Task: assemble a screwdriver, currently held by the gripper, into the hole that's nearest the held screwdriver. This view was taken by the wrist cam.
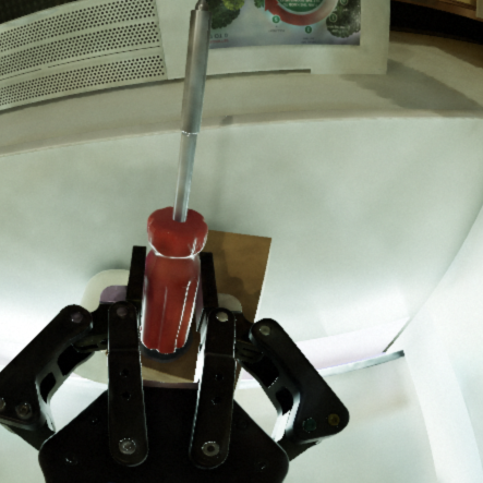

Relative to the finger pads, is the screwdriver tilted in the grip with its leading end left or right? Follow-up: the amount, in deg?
Left, 1°
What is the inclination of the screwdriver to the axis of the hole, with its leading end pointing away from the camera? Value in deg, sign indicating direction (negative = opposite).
-5
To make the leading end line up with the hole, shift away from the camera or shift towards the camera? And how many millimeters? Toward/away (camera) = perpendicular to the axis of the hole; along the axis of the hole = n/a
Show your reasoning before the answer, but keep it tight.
Leading end at (163, 337), hole at (164, 337)
Gap along the axis ≈ 4.0 mm
Pushed straight in, it lands at (164, 340)
Its miss has a component of 2.4 px towards the camera
Scale that way ≈ 1.34 px/mm
Offset = 2.4 / 1.34 = 1.8 mm
Answer: Away, 1.8 mm
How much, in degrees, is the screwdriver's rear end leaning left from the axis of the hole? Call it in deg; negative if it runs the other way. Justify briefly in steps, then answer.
Leading end at (163, 337)
50 mm back along its center line: (171, 279)
If it were straight, that would be at (147, 291)
The difference has a component of 26.9 px right
At about 1.95 px/mm, that's 26.9 / 1.95 = 13.8 mm
Its rear end leans asin(13.8 / 50) = 16° that way, so its leading end points left
Answer: -16
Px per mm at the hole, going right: 1.6
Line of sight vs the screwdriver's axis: 38°
